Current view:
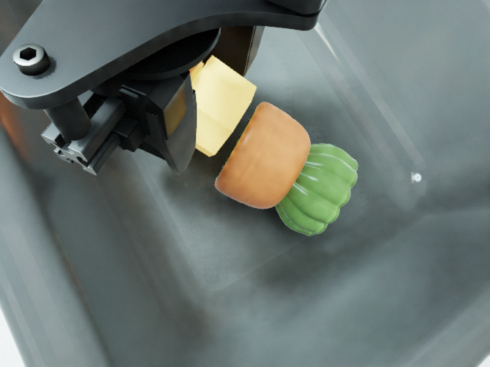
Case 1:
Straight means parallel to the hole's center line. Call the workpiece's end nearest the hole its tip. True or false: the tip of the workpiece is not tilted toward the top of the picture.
True
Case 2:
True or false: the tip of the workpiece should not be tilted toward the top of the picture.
False
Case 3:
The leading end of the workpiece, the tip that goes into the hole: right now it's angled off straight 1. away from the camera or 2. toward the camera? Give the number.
1
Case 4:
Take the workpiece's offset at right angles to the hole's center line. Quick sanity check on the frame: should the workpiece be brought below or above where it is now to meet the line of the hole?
Below
